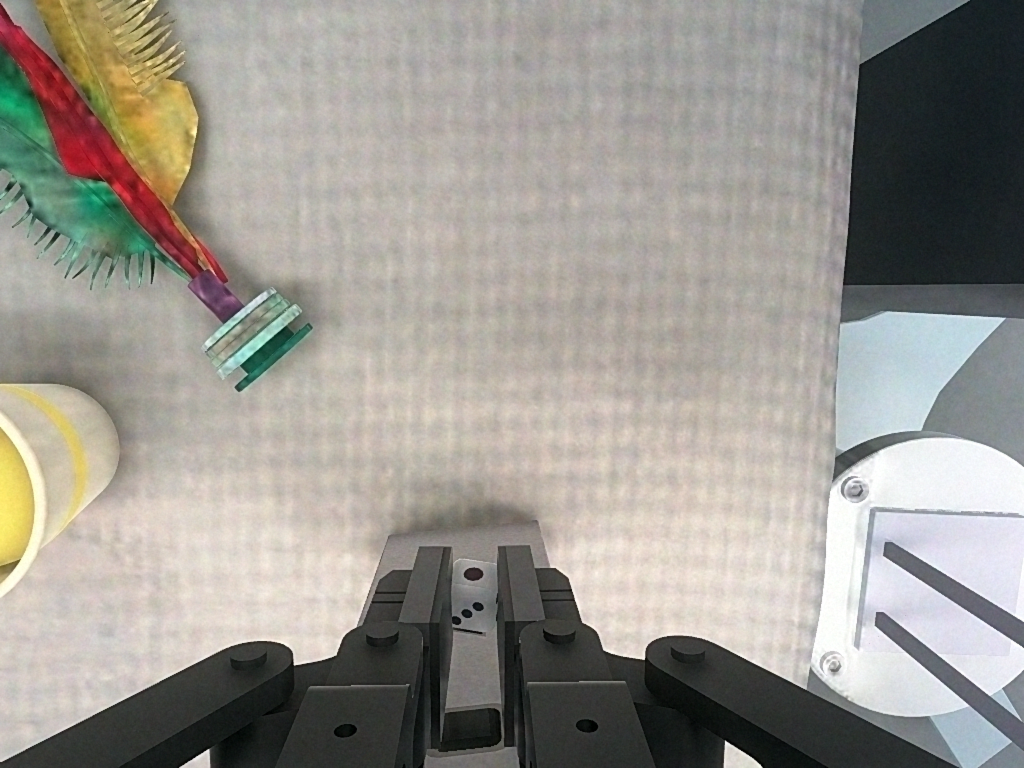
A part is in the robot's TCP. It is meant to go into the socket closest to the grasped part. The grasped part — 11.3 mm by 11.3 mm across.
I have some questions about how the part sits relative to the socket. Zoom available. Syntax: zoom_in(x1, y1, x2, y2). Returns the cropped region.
zoom_in(360, 448, 680, 768)
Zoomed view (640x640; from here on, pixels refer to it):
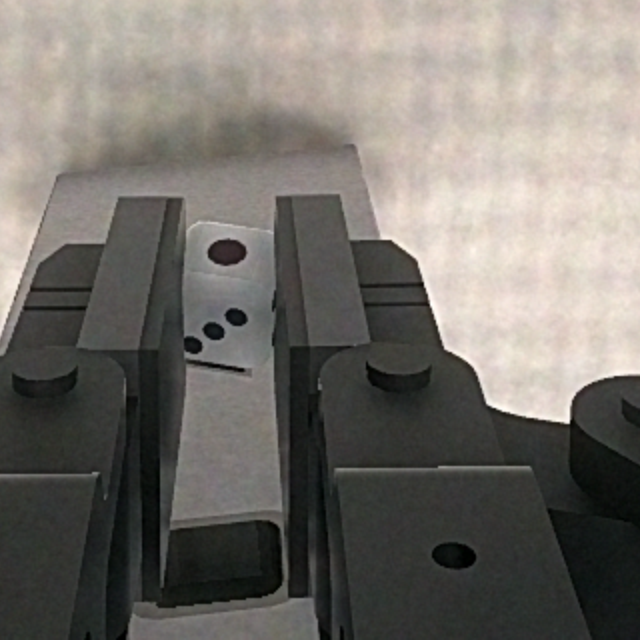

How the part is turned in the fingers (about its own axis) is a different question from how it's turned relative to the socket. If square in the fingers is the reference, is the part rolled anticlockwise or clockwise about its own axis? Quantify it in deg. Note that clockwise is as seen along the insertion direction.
clockwise, 14°

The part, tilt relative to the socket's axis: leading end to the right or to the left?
left

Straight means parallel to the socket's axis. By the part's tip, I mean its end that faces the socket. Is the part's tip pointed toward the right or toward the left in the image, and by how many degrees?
Toward the left, 4°

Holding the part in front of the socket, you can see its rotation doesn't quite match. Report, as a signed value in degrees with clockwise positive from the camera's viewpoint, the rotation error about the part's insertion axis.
+15 degrees

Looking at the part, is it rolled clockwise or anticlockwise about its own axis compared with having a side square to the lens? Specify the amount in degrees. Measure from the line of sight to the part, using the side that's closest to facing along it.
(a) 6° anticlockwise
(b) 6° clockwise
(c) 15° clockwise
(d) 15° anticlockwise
c

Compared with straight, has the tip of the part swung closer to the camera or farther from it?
farther

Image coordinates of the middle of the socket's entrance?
[215, 561]

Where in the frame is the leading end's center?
[227, 334]

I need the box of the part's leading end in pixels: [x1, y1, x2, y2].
[164, 292, 288, 380]

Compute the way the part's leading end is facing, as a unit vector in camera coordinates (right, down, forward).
[-0.02, 0.89, 0.45]

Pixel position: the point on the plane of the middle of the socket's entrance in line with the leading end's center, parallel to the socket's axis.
[250, 558]
